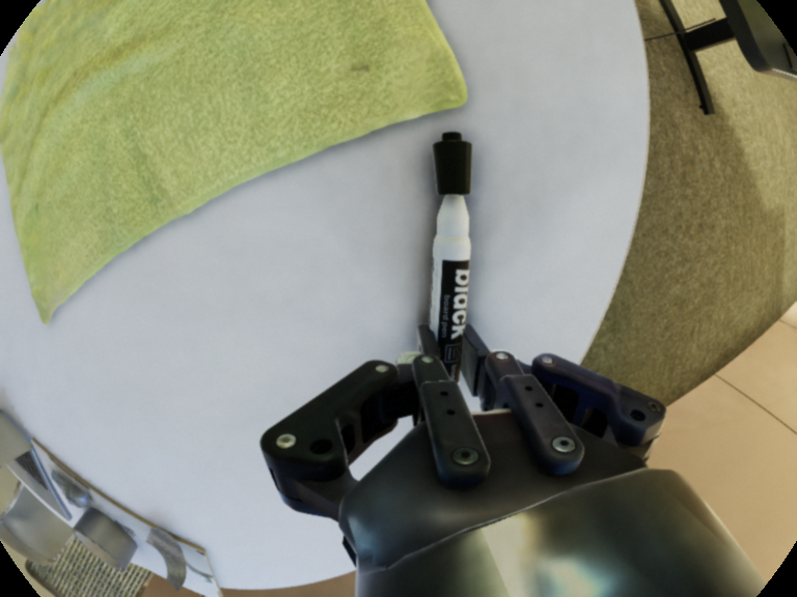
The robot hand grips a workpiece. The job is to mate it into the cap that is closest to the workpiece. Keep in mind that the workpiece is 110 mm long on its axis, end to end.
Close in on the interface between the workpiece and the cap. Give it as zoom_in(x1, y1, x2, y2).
zoom_in(380, 160, 520, 300)
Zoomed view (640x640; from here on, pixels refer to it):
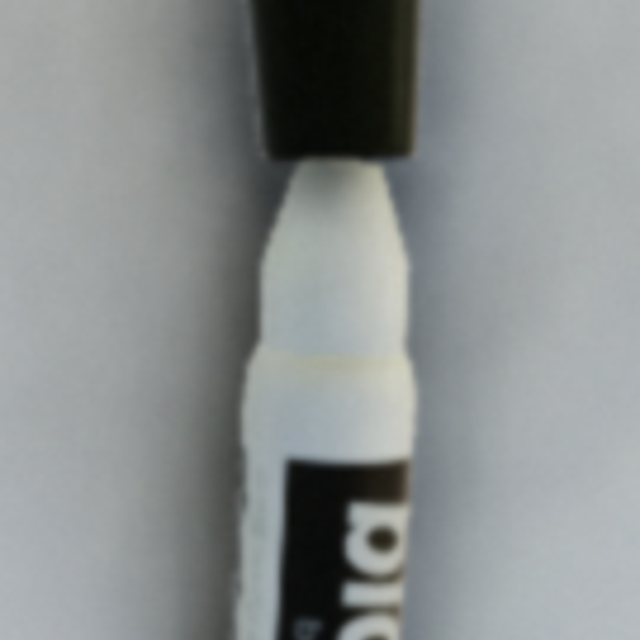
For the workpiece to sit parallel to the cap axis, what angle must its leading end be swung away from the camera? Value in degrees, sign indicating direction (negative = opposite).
0
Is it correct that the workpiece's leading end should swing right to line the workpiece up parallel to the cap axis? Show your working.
Leading end at (339, 163)
30 mm back along its center line: (326, 461)
If it were straight, that would be at (344, 461)
The difference has a component of 17.7 px left
At about 9.86 px/mm, that's 17.7 / 9.86 = 1.8 mm
Its back end leans asin(1.8 / 30) = 3° that way, so its leading end points right
So: no
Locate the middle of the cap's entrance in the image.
(338, 154)
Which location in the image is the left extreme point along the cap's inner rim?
(263, 155)
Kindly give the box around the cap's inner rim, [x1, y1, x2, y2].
[263, 152, 412, 157]
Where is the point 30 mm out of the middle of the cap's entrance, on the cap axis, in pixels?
(343, 454)
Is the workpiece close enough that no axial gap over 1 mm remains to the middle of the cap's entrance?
yes
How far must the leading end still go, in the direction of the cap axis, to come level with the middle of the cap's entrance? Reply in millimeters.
0.8 mm
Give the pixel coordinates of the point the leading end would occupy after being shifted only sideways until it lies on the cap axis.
(338, 163)
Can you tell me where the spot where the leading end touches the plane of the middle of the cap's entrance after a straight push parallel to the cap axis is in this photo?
(339, 154)
